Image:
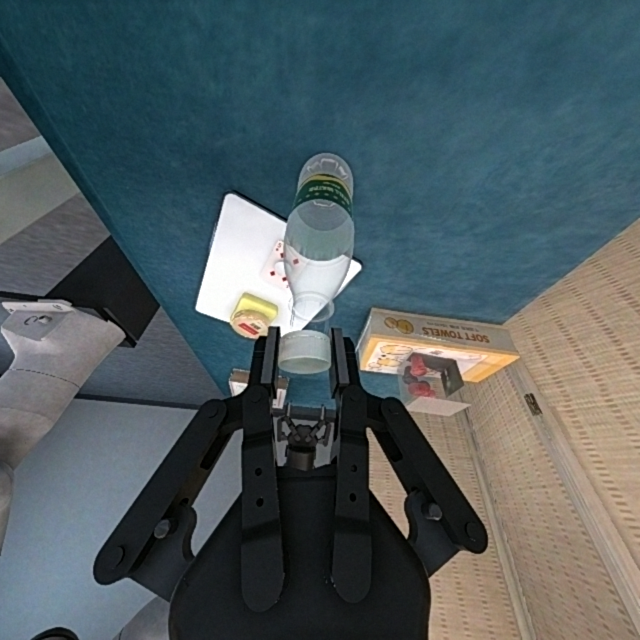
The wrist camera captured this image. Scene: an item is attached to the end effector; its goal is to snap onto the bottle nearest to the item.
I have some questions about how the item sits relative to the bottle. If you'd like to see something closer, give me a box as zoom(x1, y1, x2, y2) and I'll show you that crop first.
zoom(270, 290, 370, 390)
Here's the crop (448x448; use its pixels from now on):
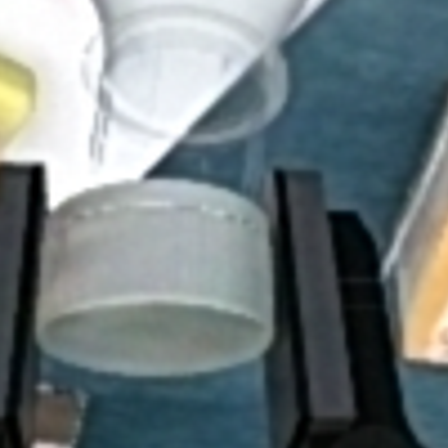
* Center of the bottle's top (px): [173, 175]

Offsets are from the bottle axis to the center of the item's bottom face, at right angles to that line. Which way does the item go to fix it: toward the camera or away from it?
Toward the camera, 2.3 mm.

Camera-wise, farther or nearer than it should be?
Farther
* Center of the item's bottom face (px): [157, 227]
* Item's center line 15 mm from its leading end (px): [155, 332]
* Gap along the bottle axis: 7.4 mm

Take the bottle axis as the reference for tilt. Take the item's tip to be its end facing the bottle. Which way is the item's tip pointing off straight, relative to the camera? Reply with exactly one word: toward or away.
toward

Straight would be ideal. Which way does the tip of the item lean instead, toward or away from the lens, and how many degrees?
Toward the lens, 8°
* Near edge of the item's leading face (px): [164, 178]
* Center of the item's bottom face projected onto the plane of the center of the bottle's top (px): [162, 183]

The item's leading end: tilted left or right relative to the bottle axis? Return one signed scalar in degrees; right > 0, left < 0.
-6

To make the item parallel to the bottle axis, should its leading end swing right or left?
Right
